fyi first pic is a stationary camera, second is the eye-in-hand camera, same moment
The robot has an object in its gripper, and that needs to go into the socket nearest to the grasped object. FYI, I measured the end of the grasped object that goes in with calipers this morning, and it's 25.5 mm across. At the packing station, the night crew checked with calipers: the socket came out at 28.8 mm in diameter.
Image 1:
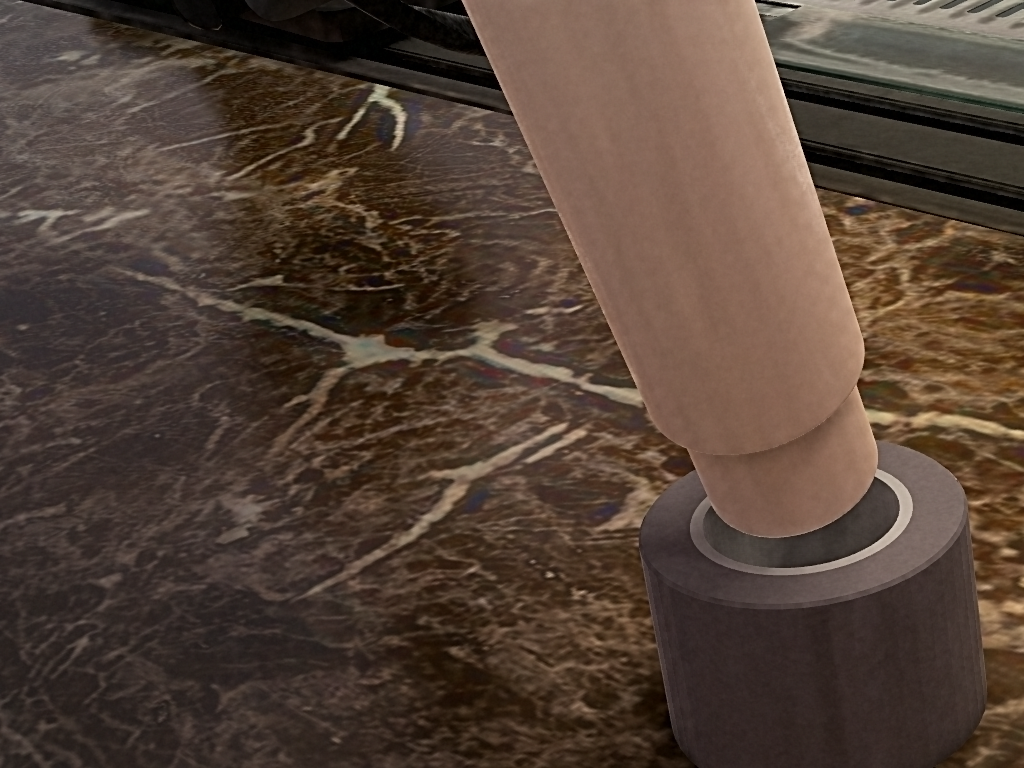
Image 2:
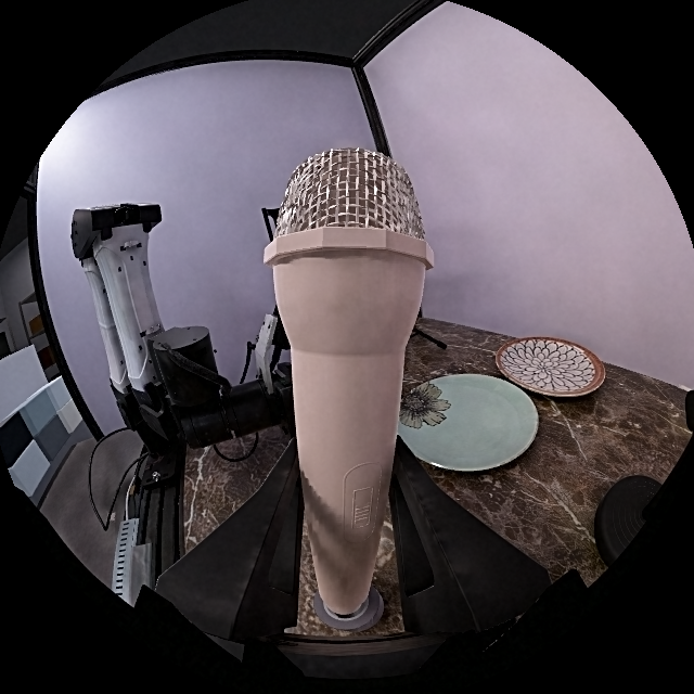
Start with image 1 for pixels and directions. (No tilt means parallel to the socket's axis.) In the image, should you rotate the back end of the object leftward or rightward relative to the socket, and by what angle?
Rightward, 9°
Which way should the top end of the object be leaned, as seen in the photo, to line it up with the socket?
Right
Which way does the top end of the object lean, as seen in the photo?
Left
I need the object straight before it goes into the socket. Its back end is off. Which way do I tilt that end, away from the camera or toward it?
Away from the camera.
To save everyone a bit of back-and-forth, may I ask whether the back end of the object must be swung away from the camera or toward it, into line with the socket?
Away
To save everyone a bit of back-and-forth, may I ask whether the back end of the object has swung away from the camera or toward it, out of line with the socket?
Toward
